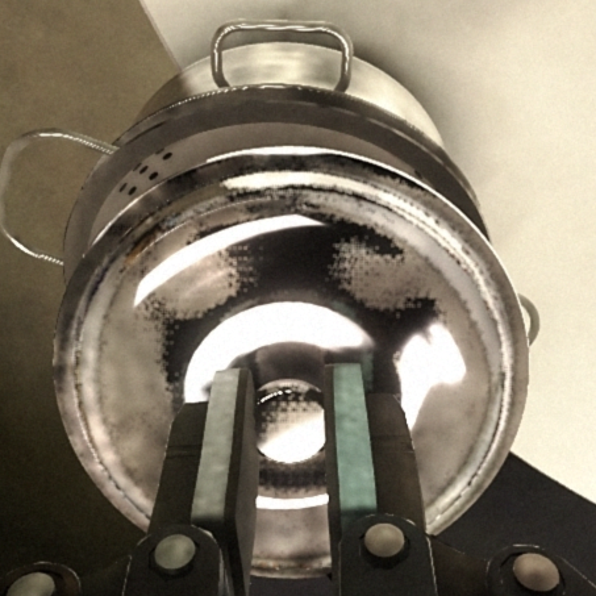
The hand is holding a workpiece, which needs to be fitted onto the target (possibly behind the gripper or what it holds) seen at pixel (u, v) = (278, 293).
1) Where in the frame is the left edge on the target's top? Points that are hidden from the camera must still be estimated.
(62, 279)
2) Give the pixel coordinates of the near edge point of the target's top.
(288, 100)
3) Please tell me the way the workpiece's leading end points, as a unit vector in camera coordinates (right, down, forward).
[0.01, -0.32, 0.95]
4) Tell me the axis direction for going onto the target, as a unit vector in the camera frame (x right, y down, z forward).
[0.03, -0.63, 0.77]
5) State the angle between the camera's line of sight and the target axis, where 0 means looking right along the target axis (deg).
42°
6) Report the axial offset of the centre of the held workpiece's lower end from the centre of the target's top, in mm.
28.7 mm
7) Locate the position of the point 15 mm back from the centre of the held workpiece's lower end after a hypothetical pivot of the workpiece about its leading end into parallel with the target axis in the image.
(287, 439)
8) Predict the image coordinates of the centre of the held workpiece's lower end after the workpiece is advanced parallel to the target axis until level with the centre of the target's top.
(295, 288)
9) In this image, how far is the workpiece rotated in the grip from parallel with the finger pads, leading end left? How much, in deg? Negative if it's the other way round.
0
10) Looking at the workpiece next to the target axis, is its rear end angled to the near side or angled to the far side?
Near side
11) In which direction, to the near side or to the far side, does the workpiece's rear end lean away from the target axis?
Near side
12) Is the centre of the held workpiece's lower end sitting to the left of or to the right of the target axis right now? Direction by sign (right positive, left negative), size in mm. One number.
+4.0
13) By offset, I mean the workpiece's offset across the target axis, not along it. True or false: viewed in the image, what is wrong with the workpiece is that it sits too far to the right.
True
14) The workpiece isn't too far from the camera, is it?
No, it isn't.
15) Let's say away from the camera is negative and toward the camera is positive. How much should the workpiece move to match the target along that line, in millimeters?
-1.9 mm
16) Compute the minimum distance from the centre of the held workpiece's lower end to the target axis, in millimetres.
4.4 mm
